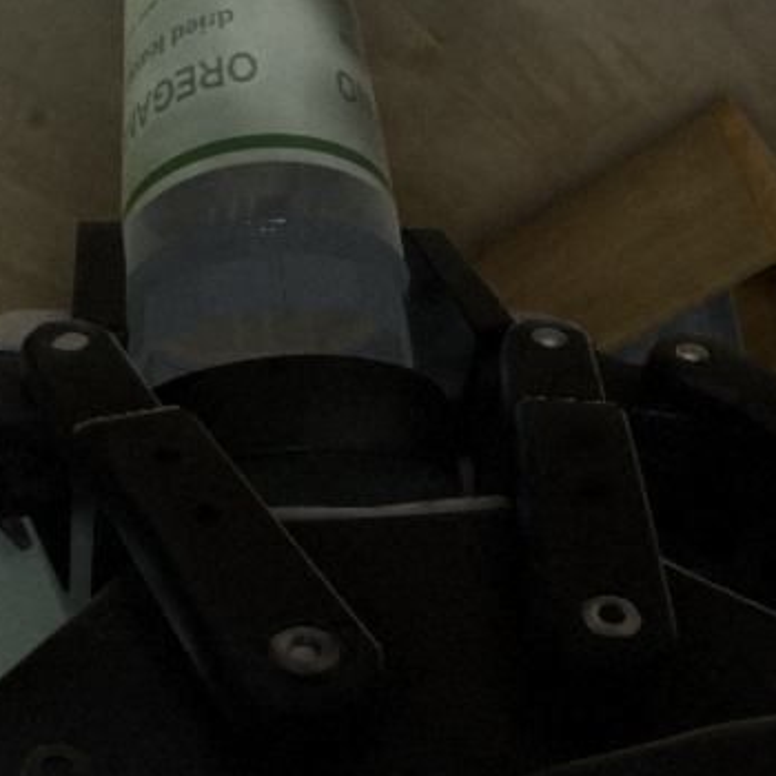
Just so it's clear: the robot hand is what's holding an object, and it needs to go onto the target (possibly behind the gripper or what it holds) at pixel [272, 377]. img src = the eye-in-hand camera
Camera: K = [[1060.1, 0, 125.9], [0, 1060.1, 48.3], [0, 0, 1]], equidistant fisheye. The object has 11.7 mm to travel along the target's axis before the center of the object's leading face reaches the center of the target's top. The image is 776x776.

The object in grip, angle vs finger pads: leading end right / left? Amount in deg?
0 degrees

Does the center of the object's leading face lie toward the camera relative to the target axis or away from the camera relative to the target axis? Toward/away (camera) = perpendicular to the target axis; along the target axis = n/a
Toward

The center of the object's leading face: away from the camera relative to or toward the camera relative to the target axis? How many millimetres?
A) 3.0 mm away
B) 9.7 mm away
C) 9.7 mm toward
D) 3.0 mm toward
D
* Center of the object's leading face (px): [279, 438]
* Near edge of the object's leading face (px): [271, 354]
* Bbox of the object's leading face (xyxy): [104, 352, 451, 501]
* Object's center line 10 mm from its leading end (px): [284, 500]
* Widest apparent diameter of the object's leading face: 348 px
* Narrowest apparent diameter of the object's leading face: 145 px
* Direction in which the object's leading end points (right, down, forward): [-0.01, -0.69, 0.72]
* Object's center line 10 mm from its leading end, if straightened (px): [284, 500]
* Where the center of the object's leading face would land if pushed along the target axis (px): [272, 368]
